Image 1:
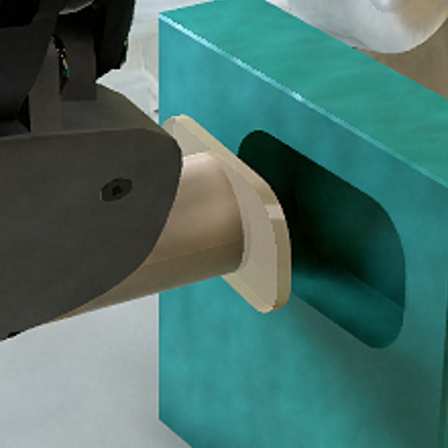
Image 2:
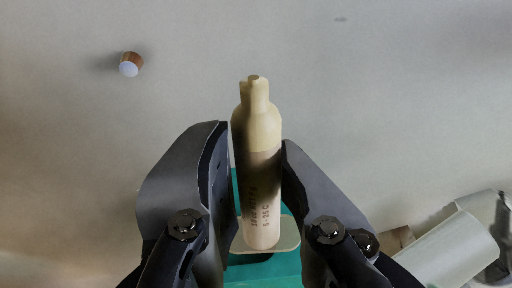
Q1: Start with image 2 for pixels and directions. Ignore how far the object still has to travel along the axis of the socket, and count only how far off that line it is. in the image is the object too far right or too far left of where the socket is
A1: too far right
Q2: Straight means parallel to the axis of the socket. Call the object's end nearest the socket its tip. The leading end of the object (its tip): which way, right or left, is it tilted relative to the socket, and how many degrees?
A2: Left, 7.5°
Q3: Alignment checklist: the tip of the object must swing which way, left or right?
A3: right
